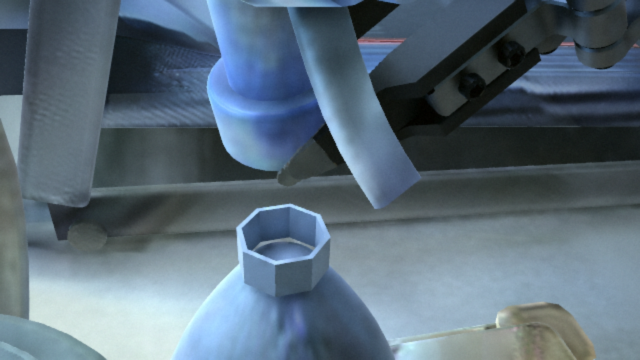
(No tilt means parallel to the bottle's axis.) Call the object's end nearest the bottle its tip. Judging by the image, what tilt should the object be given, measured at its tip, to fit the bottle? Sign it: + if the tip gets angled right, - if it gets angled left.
-8°
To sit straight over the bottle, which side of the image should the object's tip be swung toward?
Left
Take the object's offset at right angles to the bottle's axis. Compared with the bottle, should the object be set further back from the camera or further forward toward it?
Further back
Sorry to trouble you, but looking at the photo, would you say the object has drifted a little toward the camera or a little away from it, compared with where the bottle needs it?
toward
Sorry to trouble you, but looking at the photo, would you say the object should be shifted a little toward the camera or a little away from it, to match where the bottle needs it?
away
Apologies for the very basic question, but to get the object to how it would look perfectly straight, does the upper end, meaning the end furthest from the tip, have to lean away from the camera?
Yes
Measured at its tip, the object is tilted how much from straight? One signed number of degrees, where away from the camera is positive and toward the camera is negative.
+11°
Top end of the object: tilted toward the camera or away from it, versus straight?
Toward
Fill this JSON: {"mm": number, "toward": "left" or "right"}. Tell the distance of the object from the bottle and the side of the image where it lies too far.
{"mm": 0.9, "toward": "right"}
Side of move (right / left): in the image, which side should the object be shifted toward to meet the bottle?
Left
